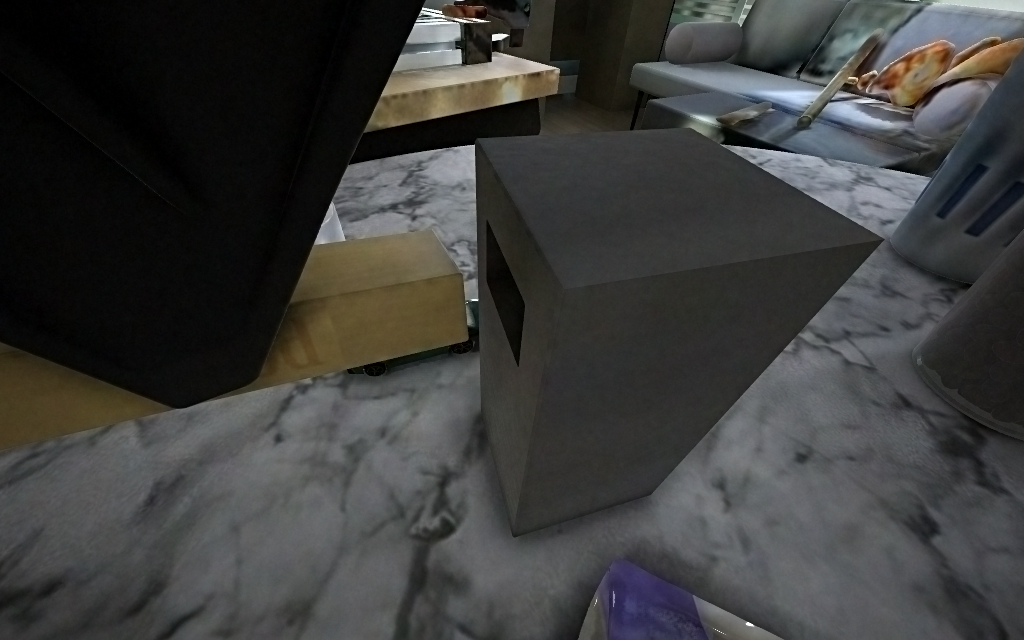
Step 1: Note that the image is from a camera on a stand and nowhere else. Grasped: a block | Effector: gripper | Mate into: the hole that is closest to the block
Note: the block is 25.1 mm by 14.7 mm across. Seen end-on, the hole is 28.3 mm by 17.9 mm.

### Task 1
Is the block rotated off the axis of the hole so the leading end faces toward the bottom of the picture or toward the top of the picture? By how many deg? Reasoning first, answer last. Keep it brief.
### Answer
Leading end at (450, 280)
50 mm back along its center line: (158, 333)
If it were straight, that would be at (171, 319)
The difference has a component of 11.9 px toward the bottom of the picture
At about 5.84 px/mm, that's 11.9 / 5.84 = 2.0 mm
Its tail end leans asin(2.0 / 50) = 2° that way, so its leading end points toward the top of the picture
Answer: Up, 2°
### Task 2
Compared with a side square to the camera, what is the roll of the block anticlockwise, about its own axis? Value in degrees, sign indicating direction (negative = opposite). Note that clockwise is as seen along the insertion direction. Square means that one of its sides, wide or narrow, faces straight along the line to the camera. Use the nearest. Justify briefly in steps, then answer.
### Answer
Across its leading end, its midline runs from (446, 247) to (453, 310)
Square to the camera, that would run from (443, 245) to (457, 314)
So it's rolled about 27° clockwise
Answer: -27
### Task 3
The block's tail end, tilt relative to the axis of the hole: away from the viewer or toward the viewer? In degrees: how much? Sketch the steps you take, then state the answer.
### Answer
If it were straight, the block would be seen about 85° from end-on
It's seen about 80° from end-on
Its tail end leans 85 - 80 = 5° toward the viewer, so its leading end points away from the viewer
Answer: Toward, 5°
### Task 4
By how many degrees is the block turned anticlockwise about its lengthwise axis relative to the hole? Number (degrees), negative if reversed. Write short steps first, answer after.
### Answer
Across its leading end, its midline runs from (446, 247) to (453, 310)
Matched to the hole, that would run from (448, 251) to (452, 306)
So it's rolled about 13° anticlockwise
Answer: 13
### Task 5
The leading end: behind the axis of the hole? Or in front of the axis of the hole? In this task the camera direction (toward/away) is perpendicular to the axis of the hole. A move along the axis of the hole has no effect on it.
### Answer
Behind
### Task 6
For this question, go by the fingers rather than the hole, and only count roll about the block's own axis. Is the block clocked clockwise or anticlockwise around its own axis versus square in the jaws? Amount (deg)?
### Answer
Anticlockwise, 12°
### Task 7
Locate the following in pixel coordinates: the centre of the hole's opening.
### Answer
(501, 290)
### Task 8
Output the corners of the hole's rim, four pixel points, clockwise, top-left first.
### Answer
(486, 217), (525, 304), (518, 368), (486, 281)
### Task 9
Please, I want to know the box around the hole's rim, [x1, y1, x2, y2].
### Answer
[486, 217, 525, 368]
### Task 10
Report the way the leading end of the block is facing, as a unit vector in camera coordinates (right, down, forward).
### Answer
[0.93, -0.21, 0.31]
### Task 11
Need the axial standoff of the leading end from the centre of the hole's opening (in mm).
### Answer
10.0 mm
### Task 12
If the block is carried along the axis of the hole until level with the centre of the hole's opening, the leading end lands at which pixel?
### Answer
(496, 274)
